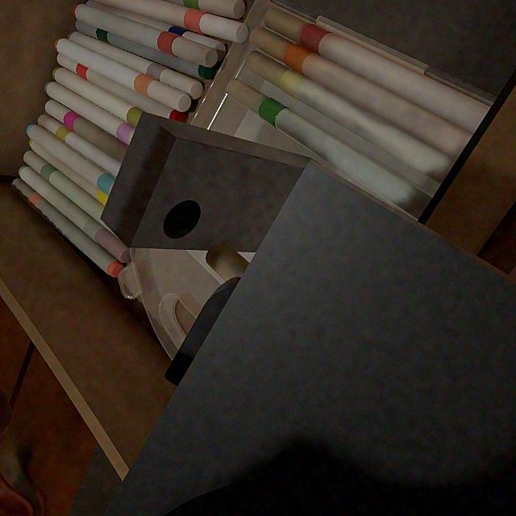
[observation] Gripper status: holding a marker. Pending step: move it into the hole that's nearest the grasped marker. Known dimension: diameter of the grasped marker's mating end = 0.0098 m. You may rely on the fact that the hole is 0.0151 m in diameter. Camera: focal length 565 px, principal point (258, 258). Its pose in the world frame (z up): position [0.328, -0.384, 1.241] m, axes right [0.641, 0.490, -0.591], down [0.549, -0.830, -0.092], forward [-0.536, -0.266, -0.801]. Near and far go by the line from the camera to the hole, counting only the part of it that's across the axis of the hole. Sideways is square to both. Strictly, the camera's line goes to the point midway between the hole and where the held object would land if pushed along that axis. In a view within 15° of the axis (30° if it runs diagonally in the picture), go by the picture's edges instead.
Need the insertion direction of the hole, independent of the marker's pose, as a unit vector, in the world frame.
[-1.00, 0.00, 0.00]
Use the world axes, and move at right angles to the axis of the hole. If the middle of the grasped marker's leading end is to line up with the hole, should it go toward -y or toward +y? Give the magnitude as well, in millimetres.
+y, 4 mm
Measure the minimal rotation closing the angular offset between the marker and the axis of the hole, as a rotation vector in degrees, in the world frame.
[0, 2, -1]
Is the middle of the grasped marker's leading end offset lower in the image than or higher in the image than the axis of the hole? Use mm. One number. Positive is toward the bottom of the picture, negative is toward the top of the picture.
1
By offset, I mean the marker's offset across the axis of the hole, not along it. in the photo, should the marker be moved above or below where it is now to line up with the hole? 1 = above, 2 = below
1
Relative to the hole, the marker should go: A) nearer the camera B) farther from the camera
A
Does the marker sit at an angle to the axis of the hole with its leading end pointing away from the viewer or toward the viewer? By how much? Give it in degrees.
Away, 1.7°
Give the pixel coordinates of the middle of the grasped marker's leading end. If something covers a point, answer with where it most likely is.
(216, 252)
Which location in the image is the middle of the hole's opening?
(182, 219)
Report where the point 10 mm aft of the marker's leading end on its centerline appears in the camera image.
(233, 268)
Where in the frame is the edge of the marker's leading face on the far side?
(222, 258)
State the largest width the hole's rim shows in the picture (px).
45 px
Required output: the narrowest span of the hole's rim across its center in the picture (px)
29 px
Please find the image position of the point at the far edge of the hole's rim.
(193, 229)
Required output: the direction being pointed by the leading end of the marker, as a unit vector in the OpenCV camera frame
[-0.63, -0.54, 0.56]
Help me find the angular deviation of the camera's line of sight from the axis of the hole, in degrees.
49.3°
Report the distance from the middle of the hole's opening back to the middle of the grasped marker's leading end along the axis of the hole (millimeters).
13 mm
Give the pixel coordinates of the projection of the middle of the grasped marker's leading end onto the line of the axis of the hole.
(204, 239)
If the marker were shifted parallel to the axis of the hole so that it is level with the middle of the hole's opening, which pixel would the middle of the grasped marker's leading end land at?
(194, 233)
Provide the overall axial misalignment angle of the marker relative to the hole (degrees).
1.7°
